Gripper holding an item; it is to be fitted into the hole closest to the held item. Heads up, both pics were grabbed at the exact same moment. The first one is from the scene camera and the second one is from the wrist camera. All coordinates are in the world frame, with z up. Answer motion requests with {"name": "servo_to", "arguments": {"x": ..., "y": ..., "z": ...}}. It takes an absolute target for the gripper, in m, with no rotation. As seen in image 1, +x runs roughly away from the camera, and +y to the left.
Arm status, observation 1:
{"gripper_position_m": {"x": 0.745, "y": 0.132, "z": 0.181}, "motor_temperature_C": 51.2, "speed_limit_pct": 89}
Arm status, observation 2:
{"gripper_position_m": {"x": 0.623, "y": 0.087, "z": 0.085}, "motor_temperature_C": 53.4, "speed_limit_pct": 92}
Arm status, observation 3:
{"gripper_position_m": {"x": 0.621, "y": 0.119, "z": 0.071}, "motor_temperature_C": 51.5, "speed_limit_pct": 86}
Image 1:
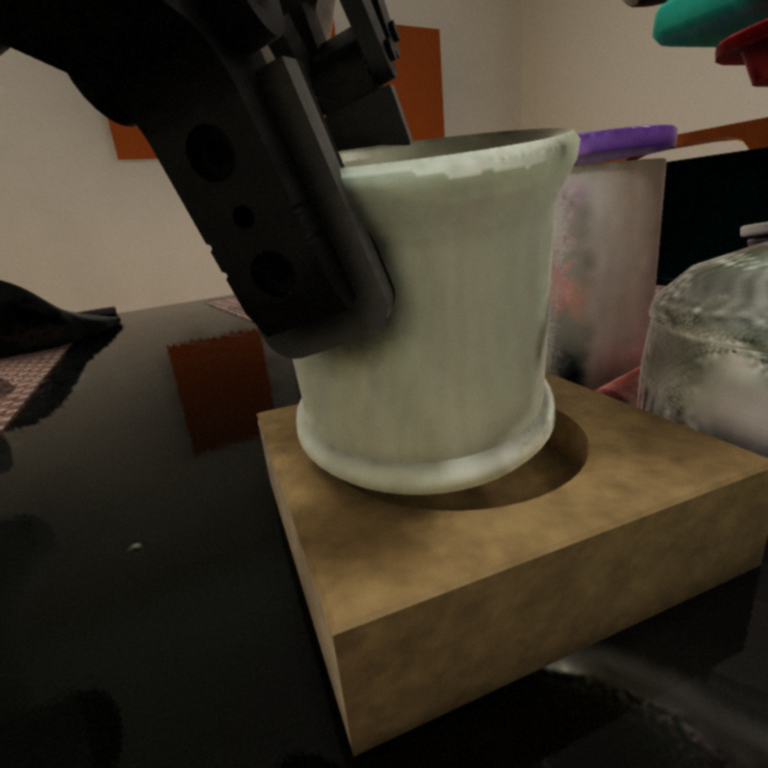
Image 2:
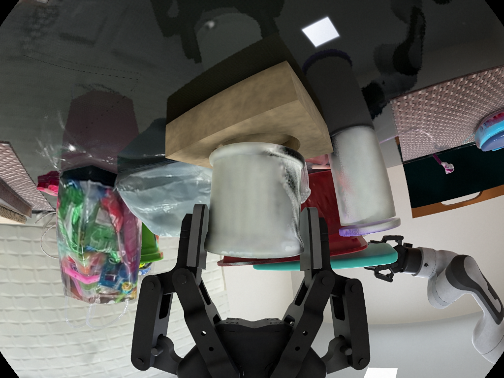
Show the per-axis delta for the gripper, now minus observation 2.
{"x": -0.002, "y": 0.032, "z": -0.014}

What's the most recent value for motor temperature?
51.5 C

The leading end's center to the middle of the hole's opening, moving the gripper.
{"name": "servo_to", "arguments": {"x": 0.620, "y": 0.112, "z": 0.064}}

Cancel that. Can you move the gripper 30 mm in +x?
{"name": "servo_to", "arguments": {"x": 0.651, "y": 0.119, "z": 0.071}}
